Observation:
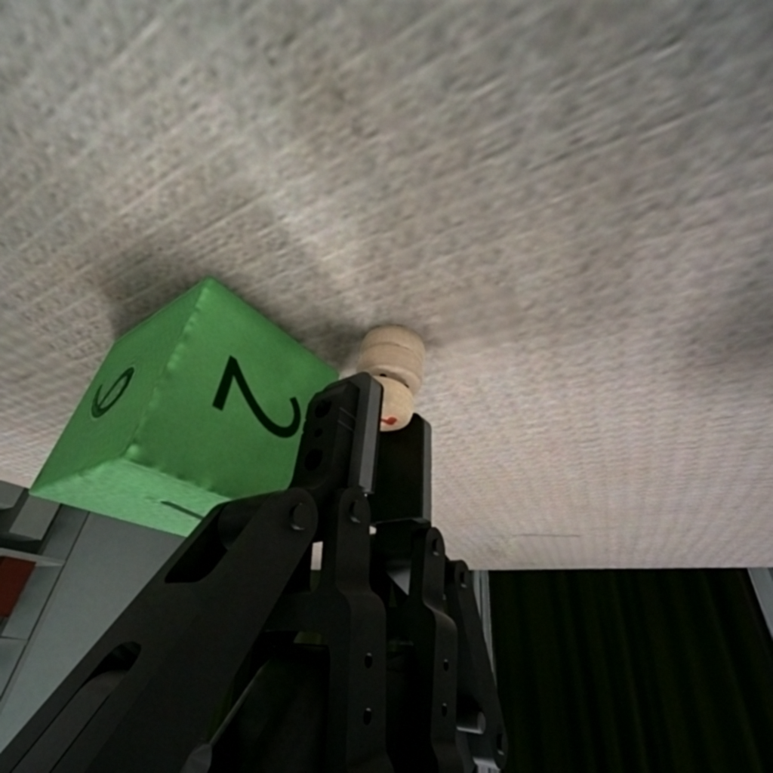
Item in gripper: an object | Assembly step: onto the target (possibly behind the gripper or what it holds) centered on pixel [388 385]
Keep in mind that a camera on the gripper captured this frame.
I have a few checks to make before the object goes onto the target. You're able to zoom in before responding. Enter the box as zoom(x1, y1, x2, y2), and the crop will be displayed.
zoom(290, 320, 440, 470)
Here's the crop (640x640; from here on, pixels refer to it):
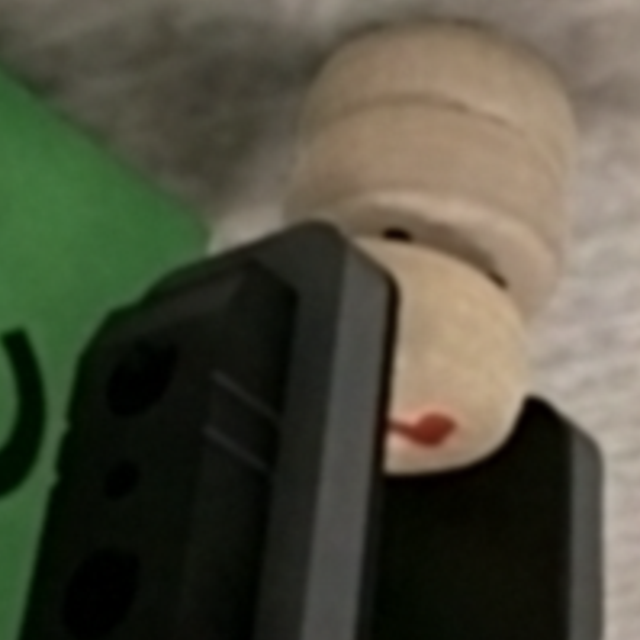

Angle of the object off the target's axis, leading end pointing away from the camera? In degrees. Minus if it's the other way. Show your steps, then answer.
Leading end at (384, 307)
10 mm back along its center line: (366, 413)
If it were straight, that would be at (373, 411)
The difference has a component of 2.7 px away from the camera
At about 5.96 px/mm, that's 2.7 / 5.96 = 0.5 mm
Its rear end leans asin(0.5 / 10) = 3° that way, so its leading end points towards the camera
=> -3

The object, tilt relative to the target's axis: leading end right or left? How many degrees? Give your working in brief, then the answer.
Leading end at (384, 307)
10 mm back along its center line: (366, 413)
If it were straight, that would be at (373, 411)
The difference has a component of 6.0 px left
At about 12.42 px/mm, that's 6.0 / 12.42 = 0.5 mm
Its rear end leans asin(0.5 / 10) = 3° that way, so its leading end points right
=> 3° right
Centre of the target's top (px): (420, 280)
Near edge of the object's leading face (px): (390, 232)
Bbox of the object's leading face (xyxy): [244, 229, 524, 374]
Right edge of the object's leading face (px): (524, 327)
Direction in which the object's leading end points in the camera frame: [0.13, -0.85, 0.50]
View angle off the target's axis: 57°
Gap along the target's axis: 3.0 mm
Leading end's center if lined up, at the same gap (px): (417, 310)
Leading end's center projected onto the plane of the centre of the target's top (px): (387, 277)
